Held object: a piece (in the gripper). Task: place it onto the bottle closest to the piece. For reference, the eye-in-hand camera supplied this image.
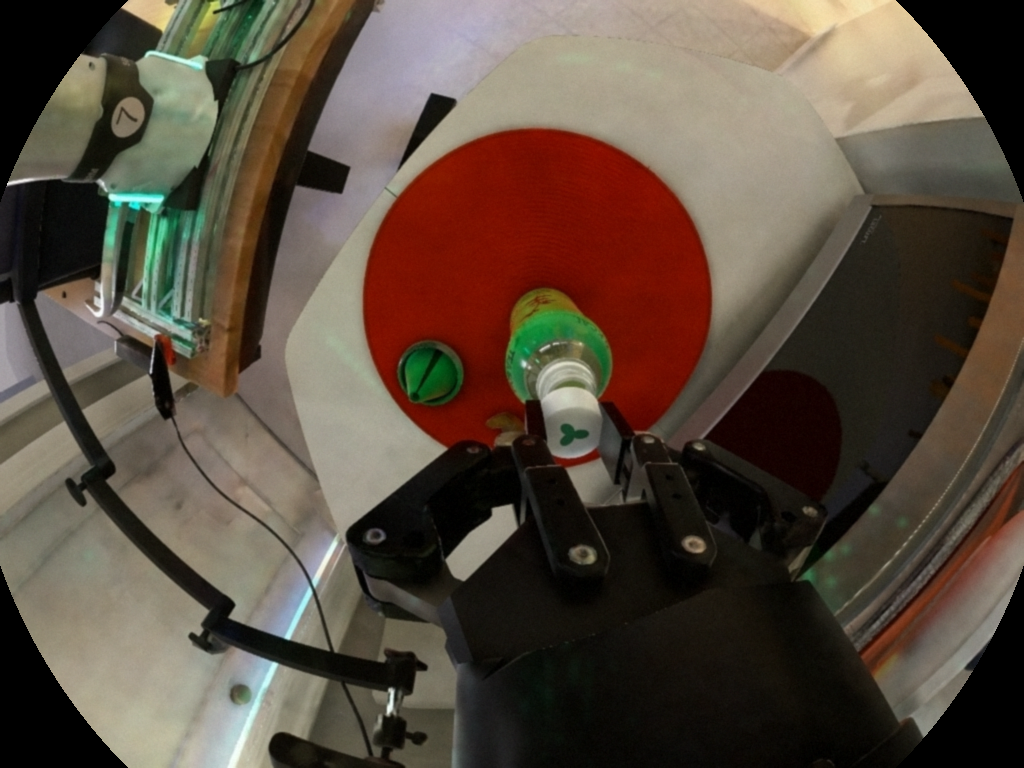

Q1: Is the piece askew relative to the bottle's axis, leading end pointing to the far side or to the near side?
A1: near side

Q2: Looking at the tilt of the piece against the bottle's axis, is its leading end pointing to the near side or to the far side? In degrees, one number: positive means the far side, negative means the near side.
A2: -11

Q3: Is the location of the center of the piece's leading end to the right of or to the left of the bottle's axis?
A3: left

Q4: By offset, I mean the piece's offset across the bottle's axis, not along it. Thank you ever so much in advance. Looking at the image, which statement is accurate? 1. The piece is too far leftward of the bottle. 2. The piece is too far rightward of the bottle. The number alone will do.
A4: 1

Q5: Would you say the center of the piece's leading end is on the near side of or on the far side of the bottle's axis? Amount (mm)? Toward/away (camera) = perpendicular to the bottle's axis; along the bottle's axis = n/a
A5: far side, 1.9 mm

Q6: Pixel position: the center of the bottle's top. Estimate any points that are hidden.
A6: (571,400)

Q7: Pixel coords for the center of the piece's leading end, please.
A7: (567,412)

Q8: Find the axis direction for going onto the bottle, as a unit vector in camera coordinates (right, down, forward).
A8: [0.02, -0.36, 0.93]

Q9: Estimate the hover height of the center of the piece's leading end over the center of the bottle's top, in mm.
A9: 7.8 mm

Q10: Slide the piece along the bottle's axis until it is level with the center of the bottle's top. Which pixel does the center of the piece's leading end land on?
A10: (565,406)

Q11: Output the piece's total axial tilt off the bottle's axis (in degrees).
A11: 11°
